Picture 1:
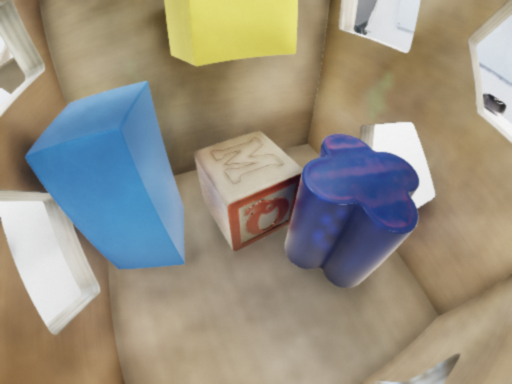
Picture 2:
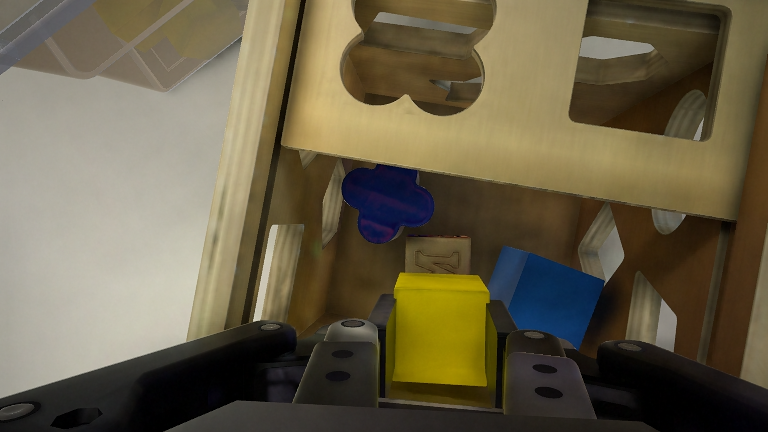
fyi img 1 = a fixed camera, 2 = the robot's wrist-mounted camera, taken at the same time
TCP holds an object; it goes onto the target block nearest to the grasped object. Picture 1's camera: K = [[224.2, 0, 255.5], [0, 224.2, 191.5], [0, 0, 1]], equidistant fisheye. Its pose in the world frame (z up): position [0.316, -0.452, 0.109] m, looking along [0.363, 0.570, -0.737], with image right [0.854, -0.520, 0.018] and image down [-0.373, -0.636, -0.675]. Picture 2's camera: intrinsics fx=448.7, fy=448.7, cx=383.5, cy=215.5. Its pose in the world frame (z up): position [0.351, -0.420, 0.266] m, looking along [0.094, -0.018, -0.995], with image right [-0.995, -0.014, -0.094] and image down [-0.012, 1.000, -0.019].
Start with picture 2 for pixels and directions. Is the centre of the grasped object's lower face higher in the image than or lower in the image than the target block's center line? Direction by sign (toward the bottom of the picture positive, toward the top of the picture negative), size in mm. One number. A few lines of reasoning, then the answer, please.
Leading end at [437, 312], target block at [437, 269]
Gap along the axis ≈ 34.7 mm
Pushed straight on, it lands at [436, 297]
Its miss has a component of 28.1 px toward the bottom of the picture
Scale that way ≈ 2.19 px/mm
Offset = 28.1 / 2.19 = 12.8 mm
Answer: 12.8
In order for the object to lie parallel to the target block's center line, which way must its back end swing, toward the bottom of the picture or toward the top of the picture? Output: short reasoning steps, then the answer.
Leading end at [437, 312]
20 mm back along its center line: [439, 328]
If it were straight, that would be at [439, 324]
The difference has a component of 3.7 px toward the bottom of the picture
At about 2.99 px/mm, that's 3.7 / 2.99 = 1.2 mm
Its back end leans asin(1.2 / 20) = 3° that way, so its leading end points toward the top of the picture
Answer: up
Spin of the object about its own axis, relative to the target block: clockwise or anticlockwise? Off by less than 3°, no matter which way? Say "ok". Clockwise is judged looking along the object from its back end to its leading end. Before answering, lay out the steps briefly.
Across its leading end, its midline runs from [398, 311] to [477, 314]
Matched to the target block, that would run from [398, 311] to [477, 314]
So it's rolled about 0°
Answer: ok
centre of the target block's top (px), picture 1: [246, 159]
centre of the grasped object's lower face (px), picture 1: [227, 51]
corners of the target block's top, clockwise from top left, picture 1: [192, 150], [260, 128], [307, 171], [227, 206]
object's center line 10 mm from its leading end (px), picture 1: [225, 21]
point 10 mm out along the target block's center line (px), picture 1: [246, 135]
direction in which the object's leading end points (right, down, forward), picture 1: [0.01, 0.71, 0.70]
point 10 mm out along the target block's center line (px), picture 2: [438, 272]
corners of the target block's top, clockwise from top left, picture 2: [405, 235], [471, 237], [470, 304], [404, 302]
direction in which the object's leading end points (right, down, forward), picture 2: [0.10, -0.04, 0.99]
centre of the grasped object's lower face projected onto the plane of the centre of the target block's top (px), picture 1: [231, 141]
